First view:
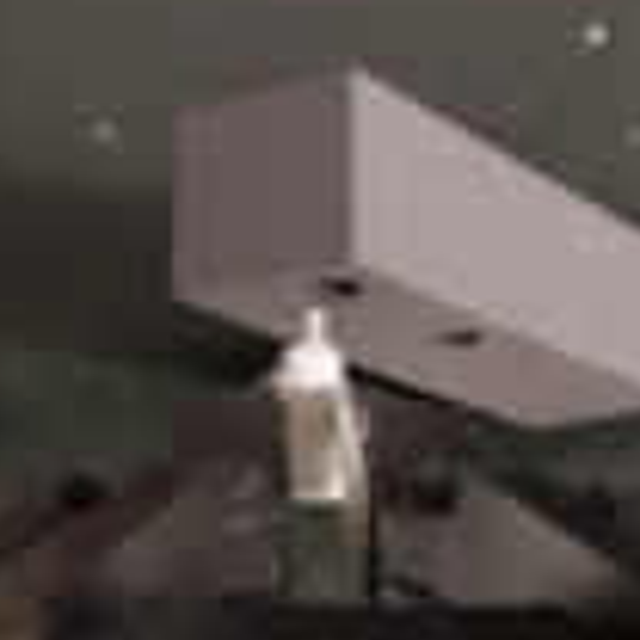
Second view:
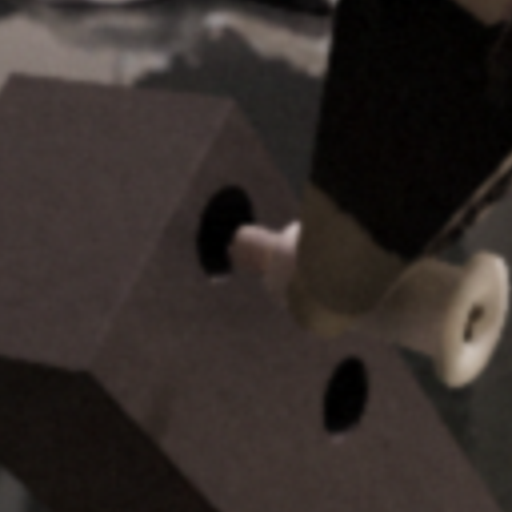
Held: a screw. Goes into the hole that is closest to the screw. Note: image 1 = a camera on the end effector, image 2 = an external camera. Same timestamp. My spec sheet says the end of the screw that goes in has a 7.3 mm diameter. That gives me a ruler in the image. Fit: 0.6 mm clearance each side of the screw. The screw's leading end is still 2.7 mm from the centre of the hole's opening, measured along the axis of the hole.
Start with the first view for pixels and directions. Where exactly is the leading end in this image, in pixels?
[310, 309]
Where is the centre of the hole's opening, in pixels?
[327, 289]
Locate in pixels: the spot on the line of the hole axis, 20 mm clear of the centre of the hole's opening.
[326, 446]
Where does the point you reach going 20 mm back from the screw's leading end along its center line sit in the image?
[308, 470]
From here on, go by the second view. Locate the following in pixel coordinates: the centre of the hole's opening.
[226, 233]
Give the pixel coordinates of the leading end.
[238, 244]
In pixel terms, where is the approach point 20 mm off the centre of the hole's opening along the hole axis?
[426, 264]
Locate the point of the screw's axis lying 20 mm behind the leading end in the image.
[442, 310]
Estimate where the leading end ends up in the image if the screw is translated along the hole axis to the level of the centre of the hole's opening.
[211, 240]
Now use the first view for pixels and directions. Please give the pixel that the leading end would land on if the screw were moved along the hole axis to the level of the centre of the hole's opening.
[310, 288]
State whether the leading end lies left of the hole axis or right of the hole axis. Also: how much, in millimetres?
left, 2.1 mm
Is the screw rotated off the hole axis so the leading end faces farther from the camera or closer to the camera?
closer
